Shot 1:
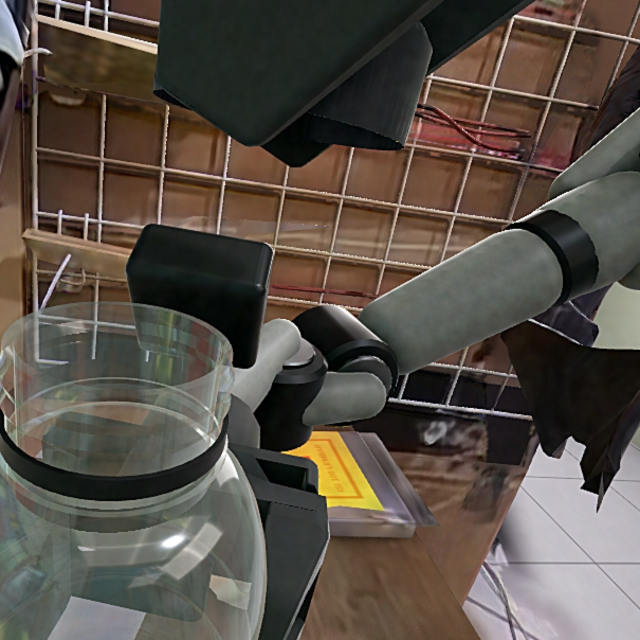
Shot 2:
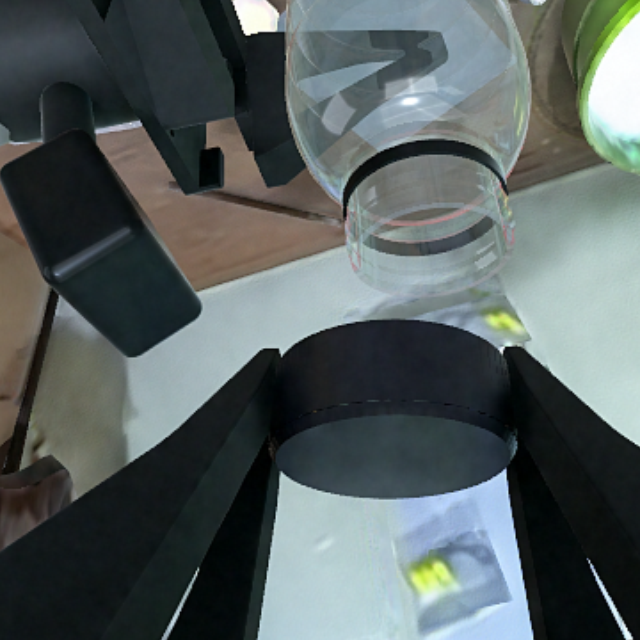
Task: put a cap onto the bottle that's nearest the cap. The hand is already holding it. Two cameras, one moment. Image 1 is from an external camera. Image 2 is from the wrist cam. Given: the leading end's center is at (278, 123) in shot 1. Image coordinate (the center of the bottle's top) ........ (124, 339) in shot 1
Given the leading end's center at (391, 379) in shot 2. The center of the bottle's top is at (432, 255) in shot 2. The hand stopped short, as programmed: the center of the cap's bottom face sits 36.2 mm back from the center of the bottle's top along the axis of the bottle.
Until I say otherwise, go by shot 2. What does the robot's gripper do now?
Tilt the cap's tail end 4 deg right and 2 deg to the far side, pivoting on its leading end. Move the cap 10.8 mm right and 18.4 mm to the far side. Then slide it straight on.
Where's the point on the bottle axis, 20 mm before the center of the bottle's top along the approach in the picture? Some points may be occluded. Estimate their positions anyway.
(445, 335)
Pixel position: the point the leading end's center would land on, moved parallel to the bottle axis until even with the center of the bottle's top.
(375, 210)
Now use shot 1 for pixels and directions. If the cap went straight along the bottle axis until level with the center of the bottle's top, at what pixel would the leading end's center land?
(242, 338)
